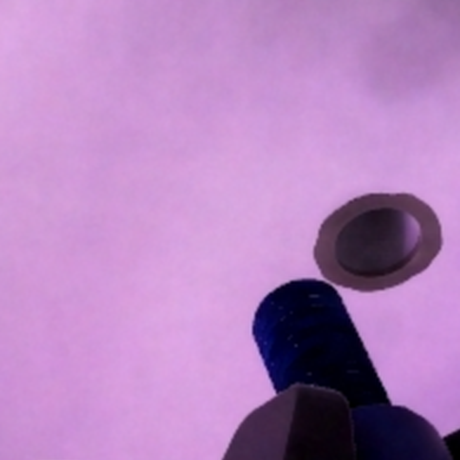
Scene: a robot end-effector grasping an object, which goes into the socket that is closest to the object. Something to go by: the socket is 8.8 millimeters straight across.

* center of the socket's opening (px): [378, 243]
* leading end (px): [296, 314]
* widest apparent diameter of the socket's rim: 90 px
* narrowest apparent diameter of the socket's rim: 66 px
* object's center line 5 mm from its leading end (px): [310, 349]
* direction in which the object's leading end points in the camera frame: [-0.25, -0.44, 0.86]
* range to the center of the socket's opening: 17.6 cm
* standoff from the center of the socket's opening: 19.2 mm
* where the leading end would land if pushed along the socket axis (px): [257, 175]
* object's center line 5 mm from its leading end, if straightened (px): [308, 356]

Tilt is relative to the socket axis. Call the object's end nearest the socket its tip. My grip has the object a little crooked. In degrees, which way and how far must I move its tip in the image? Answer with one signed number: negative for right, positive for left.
-4°

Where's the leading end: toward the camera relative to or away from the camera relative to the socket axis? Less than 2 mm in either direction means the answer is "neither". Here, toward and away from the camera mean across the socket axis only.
toward

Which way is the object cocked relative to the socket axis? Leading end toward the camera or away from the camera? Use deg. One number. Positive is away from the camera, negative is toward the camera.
7

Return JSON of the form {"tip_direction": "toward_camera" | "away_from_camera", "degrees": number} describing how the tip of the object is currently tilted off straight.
{"tip_direction": "away_from_camera", "degrees": 7}
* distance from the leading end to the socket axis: 15.7 mm
